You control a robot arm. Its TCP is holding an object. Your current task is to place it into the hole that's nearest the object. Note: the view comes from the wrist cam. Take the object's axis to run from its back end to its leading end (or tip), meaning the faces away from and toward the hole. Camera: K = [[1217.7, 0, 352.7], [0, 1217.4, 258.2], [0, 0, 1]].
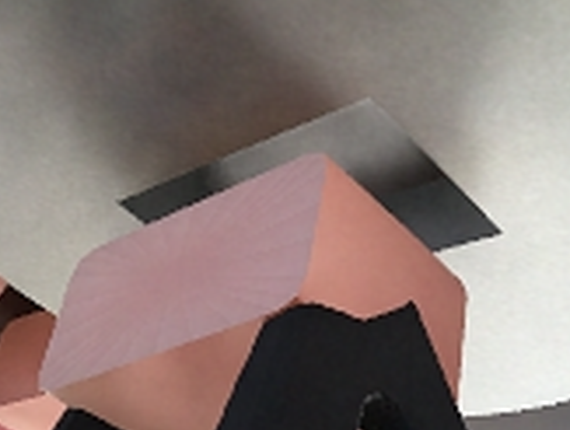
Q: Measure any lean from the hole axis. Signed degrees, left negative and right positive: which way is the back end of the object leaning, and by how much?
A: +2°
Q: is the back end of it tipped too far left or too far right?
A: right
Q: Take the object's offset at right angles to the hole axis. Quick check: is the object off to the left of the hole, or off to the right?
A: It's off to the left.
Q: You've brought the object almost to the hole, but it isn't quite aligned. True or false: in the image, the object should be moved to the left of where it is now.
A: False
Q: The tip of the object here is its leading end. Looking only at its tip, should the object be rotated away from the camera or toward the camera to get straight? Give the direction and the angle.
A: Toward the camera, 2°
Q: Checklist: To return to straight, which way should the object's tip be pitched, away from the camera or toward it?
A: The tip should be pitched 2° toward the camera.
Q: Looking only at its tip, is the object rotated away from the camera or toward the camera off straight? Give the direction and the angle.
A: Away from the camera, 2°
